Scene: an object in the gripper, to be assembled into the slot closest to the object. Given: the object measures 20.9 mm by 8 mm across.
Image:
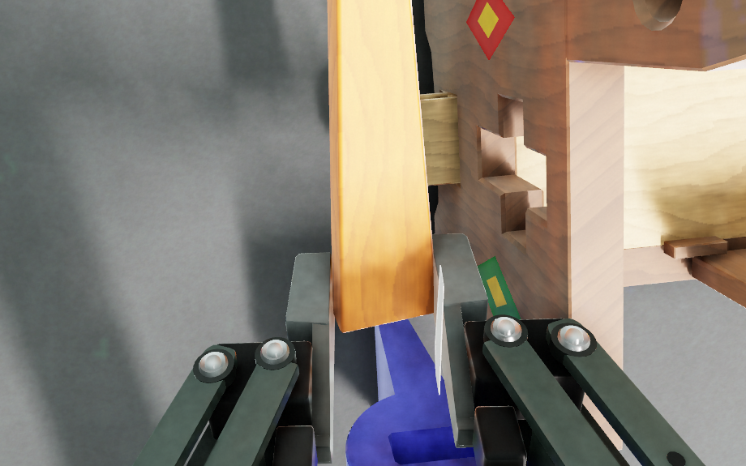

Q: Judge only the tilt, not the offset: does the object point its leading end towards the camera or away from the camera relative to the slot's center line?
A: away
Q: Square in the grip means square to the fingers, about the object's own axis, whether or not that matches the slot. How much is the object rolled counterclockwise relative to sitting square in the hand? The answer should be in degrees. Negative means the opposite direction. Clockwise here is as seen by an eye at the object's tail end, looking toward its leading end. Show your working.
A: Across its leading end, its midline runs from (336, 324) to (432, 303)
Square in the fingers, that would run from (335, 316) to (436, 311)
So it's rolled about 15° counterclockwise
Final answer: 15
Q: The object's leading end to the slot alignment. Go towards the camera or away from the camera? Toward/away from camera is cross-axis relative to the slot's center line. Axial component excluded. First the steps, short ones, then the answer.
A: Leading end at (385, 313), slot at (444, 443)
Gap along the axis ≈ 33.0 mm
Pushed straight in, it lands at (392, 456)
Its miss has a component of 14.9 px towards the camera
Scale that way ≈ 3.04 px/mm
Offset = 14.9 / 3.04 = 4.9 mm
Final answer: away
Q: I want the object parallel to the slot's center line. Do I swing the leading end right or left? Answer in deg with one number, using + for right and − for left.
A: 0
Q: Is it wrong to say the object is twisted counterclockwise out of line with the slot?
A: No
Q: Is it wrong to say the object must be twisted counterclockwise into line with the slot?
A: Yes
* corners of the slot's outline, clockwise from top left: (387, 433), (487, 422), (504, 453), (395, 465)
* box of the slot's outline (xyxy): [387, 422, 504, 465]
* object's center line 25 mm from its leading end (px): (379, 206)
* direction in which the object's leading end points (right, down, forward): [0.08, 0.93, 0.37]
